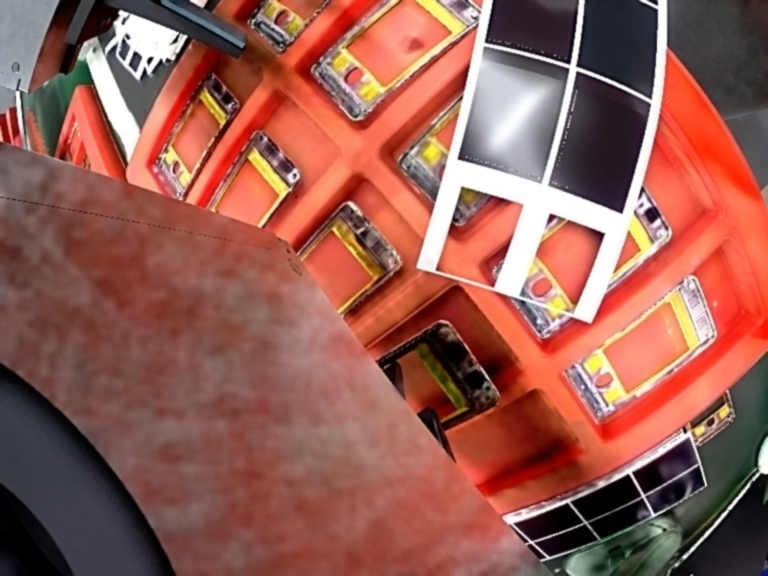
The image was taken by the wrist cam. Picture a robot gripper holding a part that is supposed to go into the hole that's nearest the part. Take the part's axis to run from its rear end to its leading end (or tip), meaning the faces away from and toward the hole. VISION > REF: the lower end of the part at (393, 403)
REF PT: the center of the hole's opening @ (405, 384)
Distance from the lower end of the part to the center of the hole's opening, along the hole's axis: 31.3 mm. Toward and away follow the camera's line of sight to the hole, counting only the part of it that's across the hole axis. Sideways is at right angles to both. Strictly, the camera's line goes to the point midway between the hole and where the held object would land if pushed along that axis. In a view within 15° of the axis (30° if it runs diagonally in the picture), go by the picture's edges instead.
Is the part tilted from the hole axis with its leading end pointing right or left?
left

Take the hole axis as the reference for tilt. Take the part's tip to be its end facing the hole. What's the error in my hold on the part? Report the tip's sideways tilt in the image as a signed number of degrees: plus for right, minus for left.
-1.8°

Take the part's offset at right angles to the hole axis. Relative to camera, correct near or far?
Far

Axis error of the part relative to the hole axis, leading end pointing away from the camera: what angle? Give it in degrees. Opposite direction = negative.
4.6

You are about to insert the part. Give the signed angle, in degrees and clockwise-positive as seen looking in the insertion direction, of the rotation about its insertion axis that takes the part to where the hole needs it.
-4.8°

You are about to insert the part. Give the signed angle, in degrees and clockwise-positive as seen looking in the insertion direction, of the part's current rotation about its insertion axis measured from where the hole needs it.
+4.8°

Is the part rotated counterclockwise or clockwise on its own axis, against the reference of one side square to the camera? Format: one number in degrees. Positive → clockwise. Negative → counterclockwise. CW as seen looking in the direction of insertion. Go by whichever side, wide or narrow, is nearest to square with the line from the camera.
32.5
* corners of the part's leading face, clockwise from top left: (301, 402), (445, 314), (503, 397), (354, 464)
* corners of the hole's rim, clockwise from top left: (308, 391), (454, 278), (527, 369), (370, 455)
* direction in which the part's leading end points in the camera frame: [0.26, -0.22, 0.94]
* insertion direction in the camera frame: [0.32, -0.28, 0.91]
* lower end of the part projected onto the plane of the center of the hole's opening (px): (409, 372)
